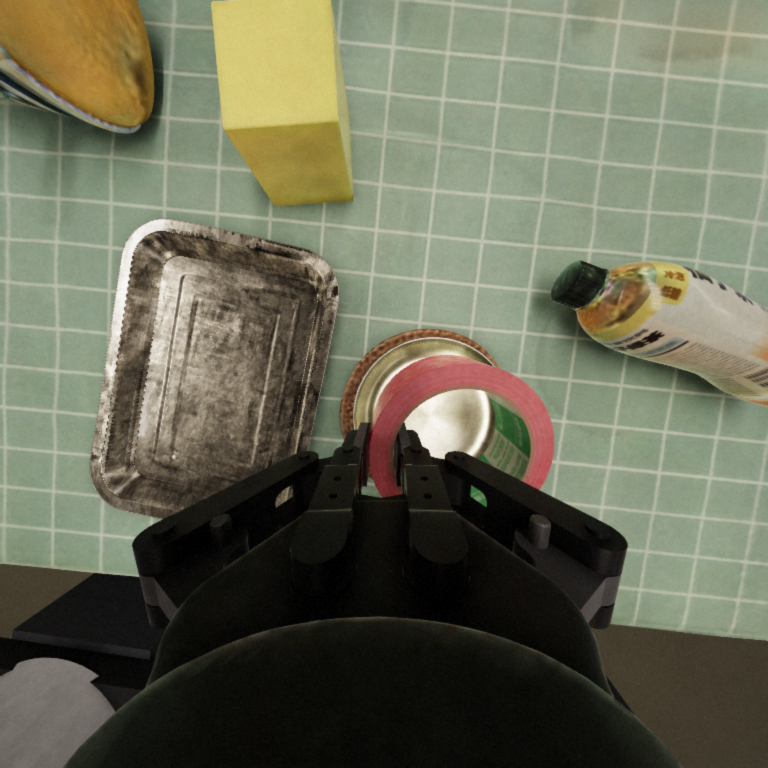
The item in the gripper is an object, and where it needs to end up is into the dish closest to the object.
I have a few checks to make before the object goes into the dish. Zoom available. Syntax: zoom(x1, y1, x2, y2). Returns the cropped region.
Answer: zoom(330, 290, 630, 590)
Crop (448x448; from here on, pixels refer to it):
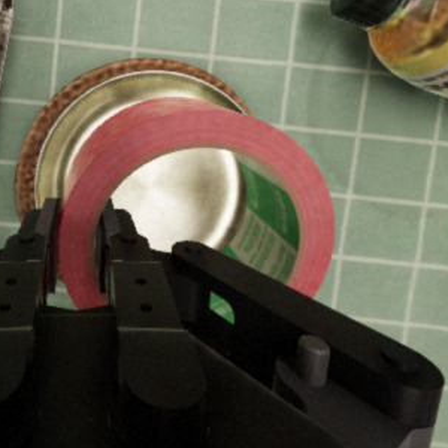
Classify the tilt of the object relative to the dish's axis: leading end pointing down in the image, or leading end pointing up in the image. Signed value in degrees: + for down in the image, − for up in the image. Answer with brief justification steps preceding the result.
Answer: Leading end at [168, 202]
30 mm back along its center line: [186, 231]
If it were straight, that would be at [186, 219]
The difference has a component of 12.4 px down in the image
At about 2.46 px/mm, that's 12.4 / 2.46 = 5.0 mm
Its tail end leans asin(5.0 / 30) = 10° that way, so its leading end points up in the image
=> -10
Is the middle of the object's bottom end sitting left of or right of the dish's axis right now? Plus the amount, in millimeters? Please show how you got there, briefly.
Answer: Leading end at [168, 202], dish at [153, 191]
Gap along the axis ≈ 34.2 mm
Pushed straight in, it lands at [154, 189]
Its miss has a component of 0.5 px right
Scale that way ≈ 1.73 px/mm
Offset = 0.5 / 1.73 = 0.3 mm
=> right, 0.3 mm
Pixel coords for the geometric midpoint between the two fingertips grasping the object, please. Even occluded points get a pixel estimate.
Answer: [78, 226]
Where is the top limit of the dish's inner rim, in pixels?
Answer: [155, 74]
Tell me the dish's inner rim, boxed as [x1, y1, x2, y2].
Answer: [38, 74, 269, 303]
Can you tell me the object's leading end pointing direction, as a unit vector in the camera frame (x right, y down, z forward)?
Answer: [0.00, -0.22, 0.97]
